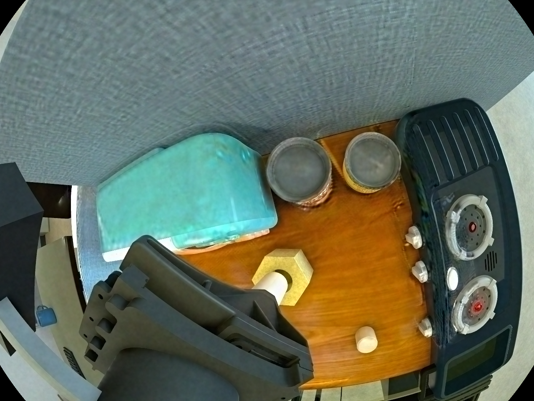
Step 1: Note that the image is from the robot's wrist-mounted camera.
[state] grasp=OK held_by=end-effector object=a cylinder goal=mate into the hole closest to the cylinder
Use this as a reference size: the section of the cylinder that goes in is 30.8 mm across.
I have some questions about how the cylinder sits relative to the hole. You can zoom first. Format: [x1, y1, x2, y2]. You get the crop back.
[230, 230, 330, 330]
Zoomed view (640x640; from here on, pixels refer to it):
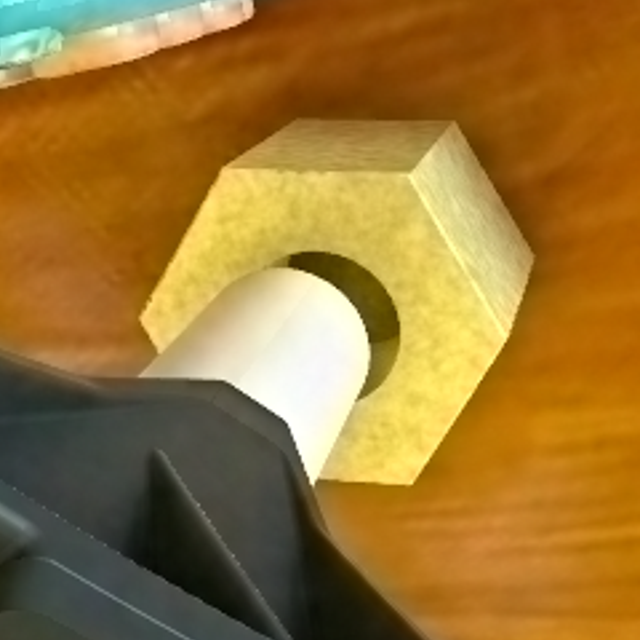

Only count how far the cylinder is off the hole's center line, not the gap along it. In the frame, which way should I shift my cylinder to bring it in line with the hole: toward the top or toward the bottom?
bottom

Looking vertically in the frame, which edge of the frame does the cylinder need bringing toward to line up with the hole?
The bottom edge

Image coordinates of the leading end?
[285, 348]

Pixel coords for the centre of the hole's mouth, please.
[316, 331]

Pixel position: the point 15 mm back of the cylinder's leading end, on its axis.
[263, 377]

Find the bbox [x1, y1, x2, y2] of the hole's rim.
[234, 251, 400, 409]

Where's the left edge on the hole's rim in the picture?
[234, 324]

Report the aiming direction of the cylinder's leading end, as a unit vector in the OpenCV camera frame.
[0.27, 0.04, 0.96]

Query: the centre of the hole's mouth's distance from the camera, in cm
25.9 cm

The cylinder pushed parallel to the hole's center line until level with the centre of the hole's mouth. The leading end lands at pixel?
[305, 323]
